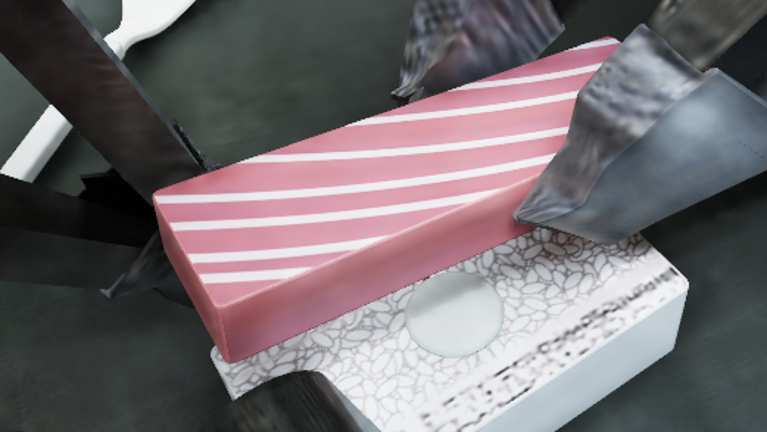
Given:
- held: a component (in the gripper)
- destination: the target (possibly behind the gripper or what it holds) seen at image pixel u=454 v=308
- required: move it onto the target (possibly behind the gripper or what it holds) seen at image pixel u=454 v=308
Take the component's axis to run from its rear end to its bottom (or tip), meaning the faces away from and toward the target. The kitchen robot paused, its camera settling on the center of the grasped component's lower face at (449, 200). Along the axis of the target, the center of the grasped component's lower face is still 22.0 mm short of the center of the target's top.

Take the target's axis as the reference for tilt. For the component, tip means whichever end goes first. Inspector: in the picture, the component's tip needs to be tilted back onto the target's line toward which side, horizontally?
Right
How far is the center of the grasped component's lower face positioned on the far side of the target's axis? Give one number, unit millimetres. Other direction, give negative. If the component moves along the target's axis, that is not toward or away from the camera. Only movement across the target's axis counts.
4.4
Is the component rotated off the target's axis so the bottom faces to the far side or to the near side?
Near side
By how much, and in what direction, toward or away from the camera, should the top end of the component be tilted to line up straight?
12° toward the camera
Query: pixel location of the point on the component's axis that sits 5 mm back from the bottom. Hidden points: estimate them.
(447, 172)
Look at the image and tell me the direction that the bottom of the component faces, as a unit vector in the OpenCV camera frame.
[-0.02, 0.78, 0.62]
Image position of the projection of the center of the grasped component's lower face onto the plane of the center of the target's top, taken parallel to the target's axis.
(457, 284)
